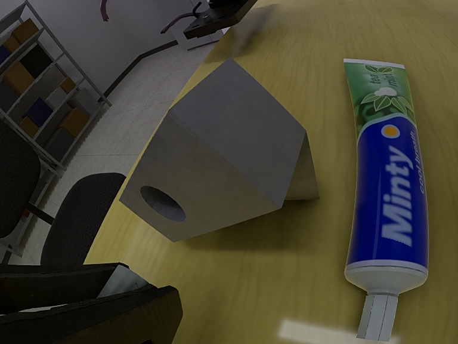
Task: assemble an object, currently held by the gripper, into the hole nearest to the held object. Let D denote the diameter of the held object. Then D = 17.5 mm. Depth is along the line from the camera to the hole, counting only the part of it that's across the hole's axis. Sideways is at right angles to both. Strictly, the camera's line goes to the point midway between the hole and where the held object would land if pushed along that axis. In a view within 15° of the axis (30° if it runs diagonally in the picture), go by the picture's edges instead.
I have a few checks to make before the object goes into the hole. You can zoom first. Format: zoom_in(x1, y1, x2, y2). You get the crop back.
zoom_in(90, 104, 330, 344)
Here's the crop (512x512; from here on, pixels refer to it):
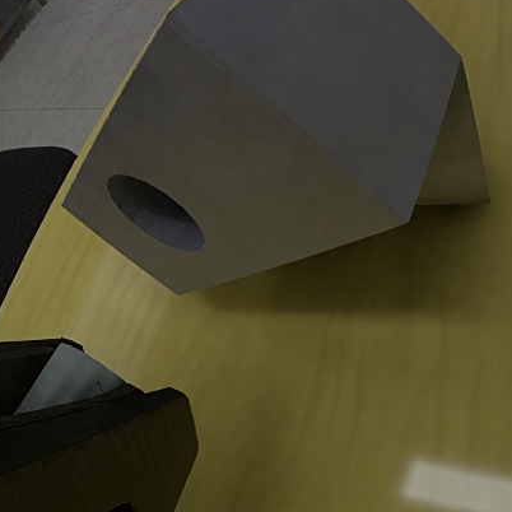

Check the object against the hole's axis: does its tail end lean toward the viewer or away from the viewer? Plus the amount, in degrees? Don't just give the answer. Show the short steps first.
Leading end at [111, 380]
10 mm back along its center line: [71, 435]
If it were straight, that would be at [75, 437]
The difference has a component of 0.5 px toward the viewer
At about 0.63 px/mm, that's 0.5 / 0.63 = 0.8 mm
Its tail end leans asin(0.8 / 10) = 5° that way, so its leading end points away from the viewer
Answer: toward, 5 deg

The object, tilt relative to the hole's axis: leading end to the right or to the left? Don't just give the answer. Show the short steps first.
Leading end at [111, 380]
10 mm back along its center line: [71, 435]
If it were straight, that would be at [75, 437]
The difference has a component of 5.5 px to the left
At about 7.39 px/mm, that's 5.5 / 7.39 = 0.7 mm
Its tail end leans asin(0.7 / 10) = 4° that way, so its leading end points to the right
Answer: right

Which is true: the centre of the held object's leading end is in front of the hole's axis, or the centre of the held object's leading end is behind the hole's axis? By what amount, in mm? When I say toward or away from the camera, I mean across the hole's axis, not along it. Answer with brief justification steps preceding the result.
Leading end at [111, 380], hole at [154, 215]
Gap along the axis ≈ 28.9 mm
Pushed straight in, it lands at [207, 226]
Its miss has a component of 21.2 px toward the viewer
Scale that way ≈ 2.28 px/mm
Offset = 21.2 / 2.28 = 9.3 mm
Answer: in front, 9.3 mm

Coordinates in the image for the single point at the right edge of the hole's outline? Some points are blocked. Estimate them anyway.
[203, 248]

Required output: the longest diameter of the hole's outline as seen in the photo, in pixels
117 px

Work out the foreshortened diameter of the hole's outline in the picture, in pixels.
43 px

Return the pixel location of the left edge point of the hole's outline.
[107, 181]

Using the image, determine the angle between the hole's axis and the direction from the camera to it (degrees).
68 deg

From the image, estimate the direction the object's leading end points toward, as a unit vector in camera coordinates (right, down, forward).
[0.43, -0.60, 0.68]

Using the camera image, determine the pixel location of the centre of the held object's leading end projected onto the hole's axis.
[61, 351]
